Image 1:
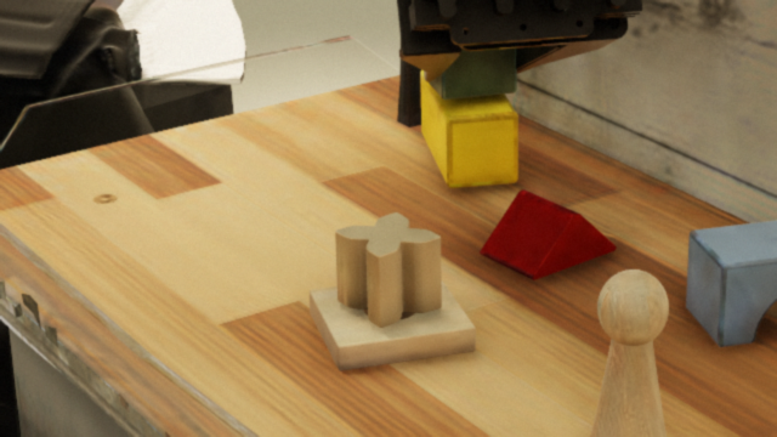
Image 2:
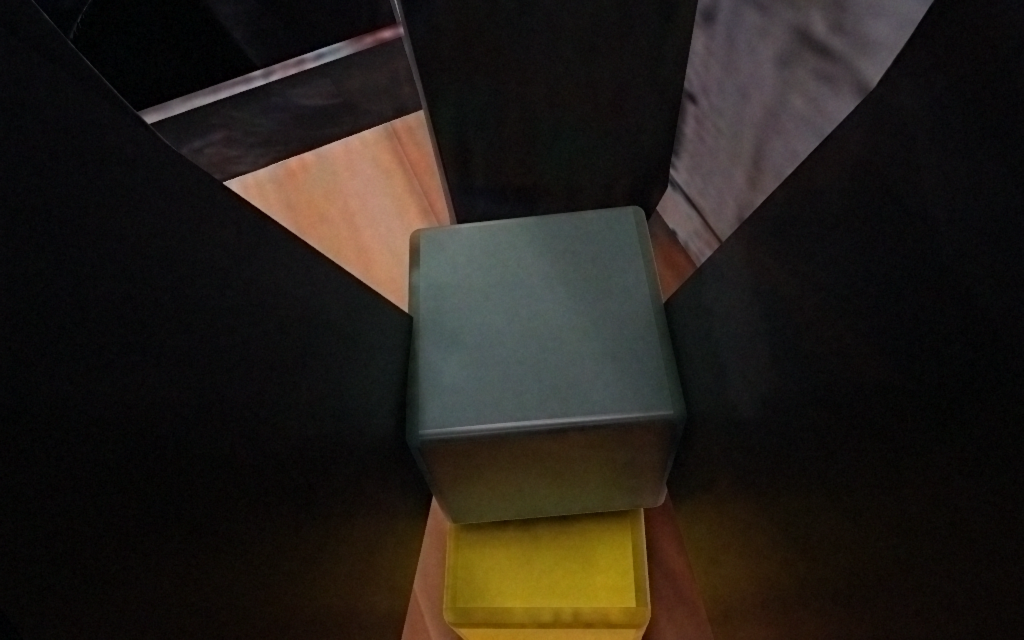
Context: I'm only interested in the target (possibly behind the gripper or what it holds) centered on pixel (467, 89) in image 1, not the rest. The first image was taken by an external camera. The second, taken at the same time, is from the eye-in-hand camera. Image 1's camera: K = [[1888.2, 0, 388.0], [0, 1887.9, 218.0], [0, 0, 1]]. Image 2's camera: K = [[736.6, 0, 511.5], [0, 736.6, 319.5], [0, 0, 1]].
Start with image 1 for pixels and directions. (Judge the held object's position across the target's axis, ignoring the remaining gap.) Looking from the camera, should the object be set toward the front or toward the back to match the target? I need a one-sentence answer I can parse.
It should be set toward the back.

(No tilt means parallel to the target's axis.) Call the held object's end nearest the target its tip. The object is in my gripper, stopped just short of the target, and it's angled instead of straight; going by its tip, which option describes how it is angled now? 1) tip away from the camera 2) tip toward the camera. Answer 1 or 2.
2

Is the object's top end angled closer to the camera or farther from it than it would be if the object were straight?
It's angled farther from the camera.

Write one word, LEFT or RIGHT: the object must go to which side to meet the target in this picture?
LEFT

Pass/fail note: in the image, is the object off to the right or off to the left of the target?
Off to the right
